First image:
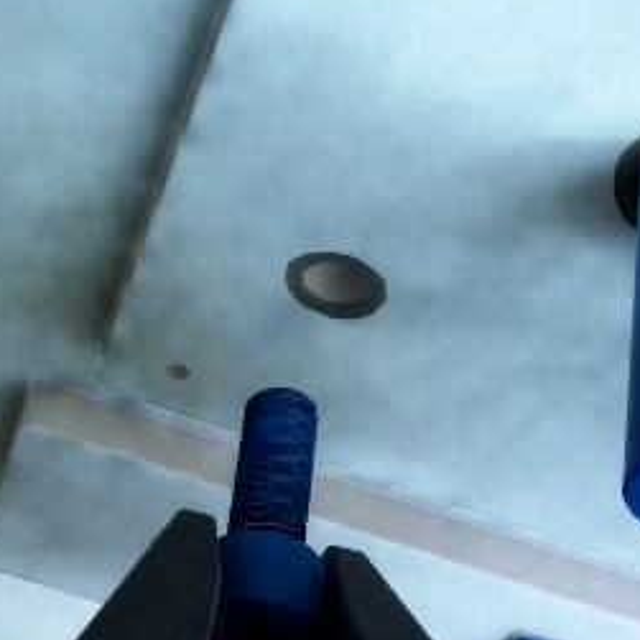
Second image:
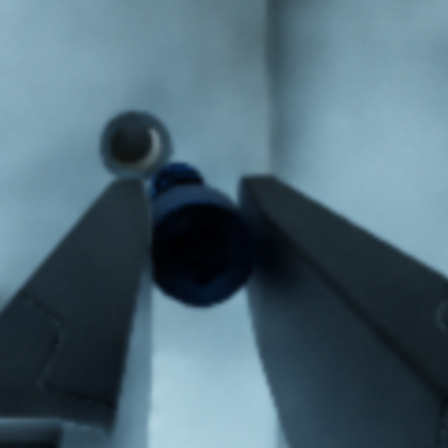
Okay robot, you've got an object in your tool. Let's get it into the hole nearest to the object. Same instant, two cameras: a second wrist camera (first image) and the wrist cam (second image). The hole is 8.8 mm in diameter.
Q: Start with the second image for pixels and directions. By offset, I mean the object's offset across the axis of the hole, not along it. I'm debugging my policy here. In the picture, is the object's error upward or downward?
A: Downward
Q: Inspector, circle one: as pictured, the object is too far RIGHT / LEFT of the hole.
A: Right
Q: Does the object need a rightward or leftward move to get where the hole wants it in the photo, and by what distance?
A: Leftward, 3 mm
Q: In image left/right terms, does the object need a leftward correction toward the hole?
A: Yes
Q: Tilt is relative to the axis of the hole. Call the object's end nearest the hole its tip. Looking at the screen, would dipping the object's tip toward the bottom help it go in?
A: Yes
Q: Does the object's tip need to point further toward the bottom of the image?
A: Yes
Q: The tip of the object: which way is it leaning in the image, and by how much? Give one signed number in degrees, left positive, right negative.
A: -4°
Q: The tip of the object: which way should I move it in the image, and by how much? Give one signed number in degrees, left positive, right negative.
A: 4°
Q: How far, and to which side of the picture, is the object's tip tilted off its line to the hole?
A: 4° to the right
